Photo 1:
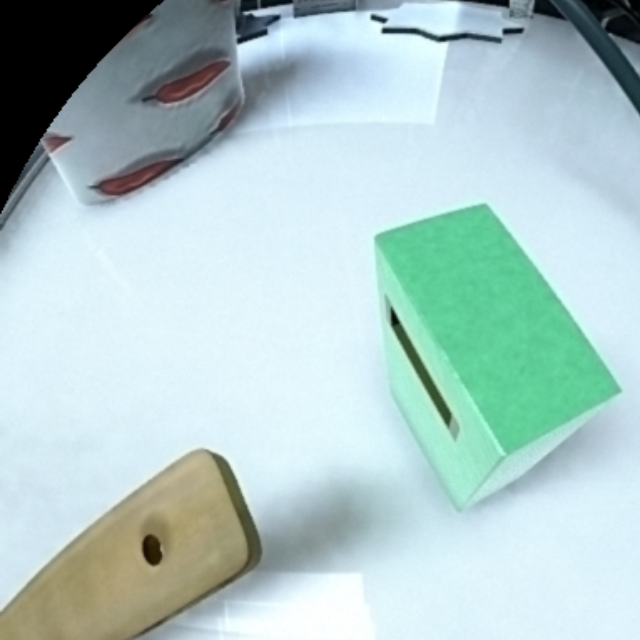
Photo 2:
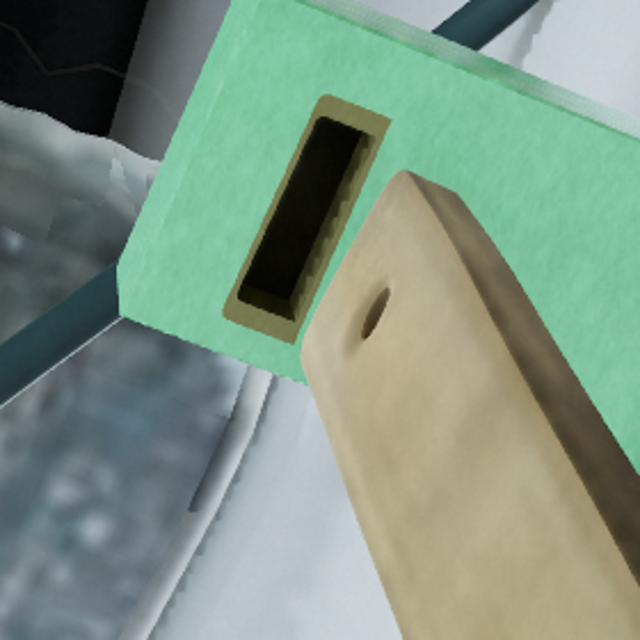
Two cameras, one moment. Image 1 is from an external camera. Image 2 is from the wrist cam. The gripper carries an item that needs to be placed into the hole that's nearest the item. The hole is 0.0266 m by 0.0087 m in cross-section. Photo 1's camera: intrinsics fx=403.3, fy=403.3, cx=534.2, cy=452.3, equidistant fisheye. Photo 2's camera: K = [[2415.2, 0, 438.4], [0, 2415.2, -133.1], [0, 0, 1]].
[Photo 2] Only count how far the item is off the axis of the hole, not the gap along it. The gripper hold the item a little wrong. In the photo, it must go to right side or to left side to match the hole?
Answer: Left side

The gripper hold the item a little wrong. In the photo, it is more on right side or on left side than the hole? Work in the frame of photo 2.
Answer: Right side

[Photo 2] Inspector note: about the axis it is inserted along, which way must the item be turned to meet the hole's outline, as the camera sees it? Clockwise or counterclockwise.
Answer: counterclockwise

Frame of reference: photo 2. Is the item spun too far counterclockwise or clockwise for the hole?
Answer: Clockwise

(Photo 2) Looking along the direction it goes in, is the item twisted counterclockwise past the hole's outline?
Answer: No.

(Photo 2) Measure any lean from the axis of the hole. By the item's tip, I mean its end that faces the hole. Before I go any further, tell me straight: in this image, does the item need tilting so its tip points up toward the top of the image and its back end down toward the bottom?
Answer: No

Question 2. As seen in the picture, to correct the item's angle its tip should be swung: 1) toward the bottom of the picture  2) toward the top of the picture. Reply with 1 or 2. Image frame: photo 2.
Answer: 1

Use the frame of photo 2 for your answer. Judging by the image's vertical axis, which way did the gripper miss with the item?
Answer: Up
